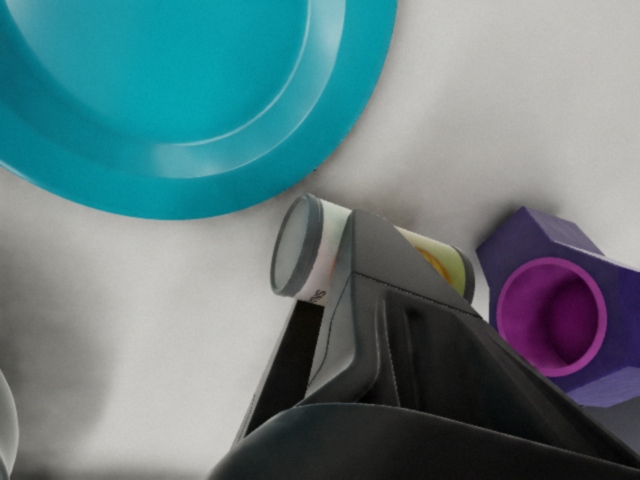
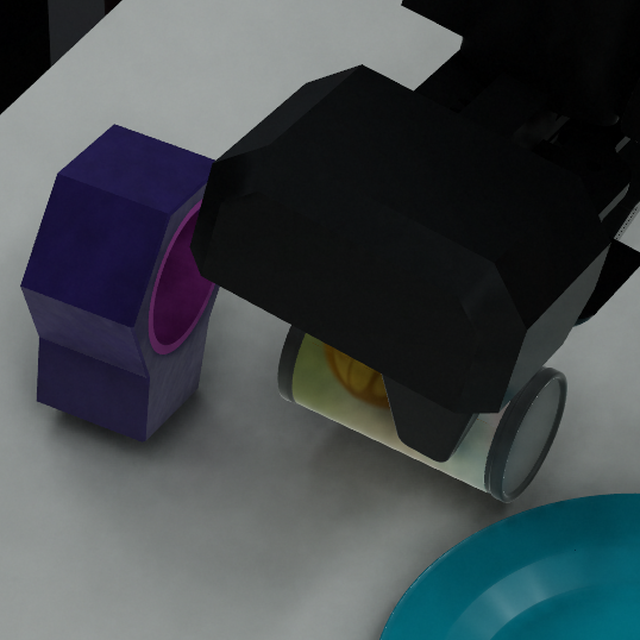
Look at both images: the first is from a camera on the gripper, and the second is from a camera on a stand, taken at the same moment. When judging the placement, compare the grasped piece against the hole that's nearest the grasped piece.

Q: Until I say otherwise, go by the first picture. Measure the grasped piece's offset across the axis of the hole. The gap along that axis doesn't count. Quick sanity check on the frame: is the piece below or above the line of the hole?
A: Above

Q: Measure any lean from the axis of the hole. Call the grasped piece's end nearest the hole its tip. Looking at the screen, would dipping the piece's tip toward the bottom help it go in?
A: No

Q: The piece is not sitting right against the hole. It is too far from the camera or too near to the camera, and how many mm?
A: Too far from the camera, by 17.0 mm.

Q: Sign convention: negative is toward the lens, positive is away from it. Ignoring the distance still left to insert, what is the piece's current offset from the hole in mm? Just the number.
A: 17.0
